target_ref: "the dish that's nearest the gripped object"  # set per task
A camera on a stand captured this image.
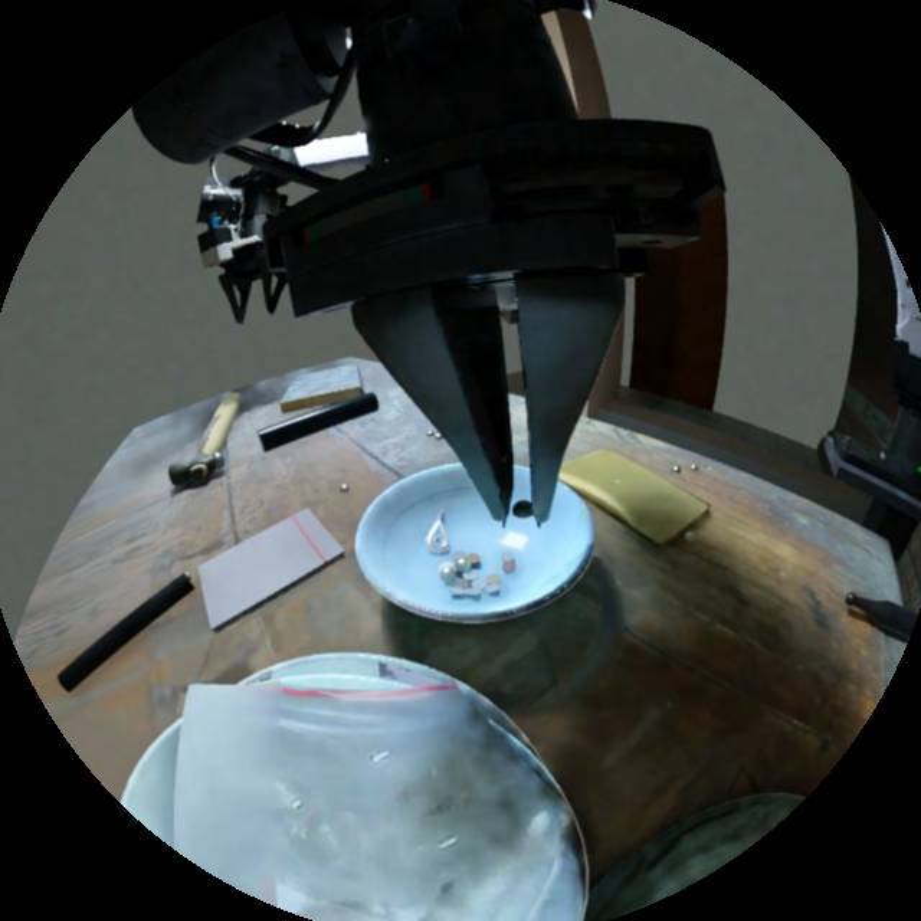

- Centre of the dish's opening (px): (474, 518)
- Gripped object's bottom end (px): (523, 511)
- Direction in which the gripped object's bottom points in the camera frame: [0.16, 0.87, 0.47]
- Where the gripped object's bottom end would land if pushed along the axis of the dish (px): (522, 532)
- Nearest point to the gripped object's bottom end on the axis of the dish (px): (473, 498)
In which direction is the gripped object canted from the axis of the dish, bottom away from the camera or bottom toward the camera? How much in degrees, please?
Away, 1°
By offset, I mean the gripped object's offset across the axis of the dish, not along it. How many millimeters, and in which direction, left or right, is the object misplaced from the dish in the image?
17.6 mm, right
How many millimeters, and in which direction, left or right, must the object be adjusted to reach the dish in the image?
17.6 mm, left
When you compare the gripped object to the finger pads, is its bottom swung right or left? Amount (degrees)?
Unclear from this view: somewhere between 25° left and 6° right. A closer look or another angle would help.
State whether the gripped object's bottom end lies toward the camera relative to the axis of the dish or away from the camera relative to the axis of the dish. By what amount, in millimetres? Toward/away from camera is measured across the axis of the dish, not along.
Toward, 7.7 mm
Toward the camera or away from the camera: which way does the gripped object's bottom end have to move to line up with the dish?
Away
